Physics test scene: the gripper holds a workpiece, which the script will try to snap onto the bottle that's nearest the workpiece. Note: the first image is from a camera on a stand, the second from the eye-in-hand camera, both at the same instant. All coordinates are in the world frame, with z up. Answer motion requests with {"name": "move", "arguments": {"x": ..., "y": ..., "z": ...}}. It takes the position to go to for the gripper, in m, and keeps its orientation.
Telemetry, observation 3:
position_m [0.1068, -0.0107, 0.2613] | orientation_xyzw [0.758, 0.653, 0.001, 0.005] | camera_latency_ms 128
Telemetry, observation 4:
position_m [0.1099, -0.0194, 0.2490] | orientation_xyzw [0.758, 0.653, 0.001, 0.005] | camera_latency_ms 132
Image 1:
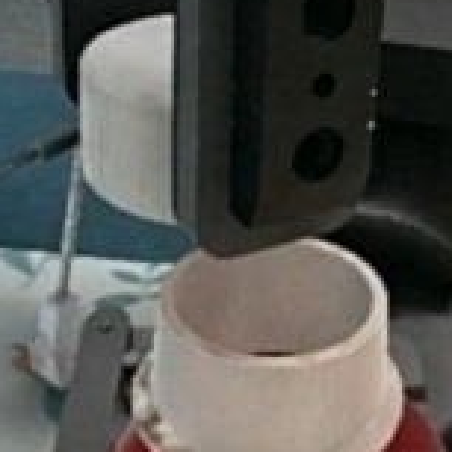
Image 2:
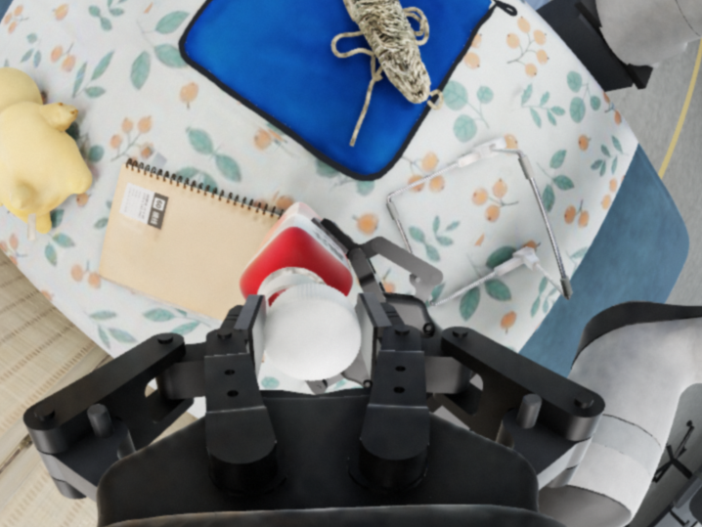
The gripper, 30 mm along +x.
{"name": "move", "arguments": {"x": 0.1399, "y": -0.0194, "z": 0.2490}}
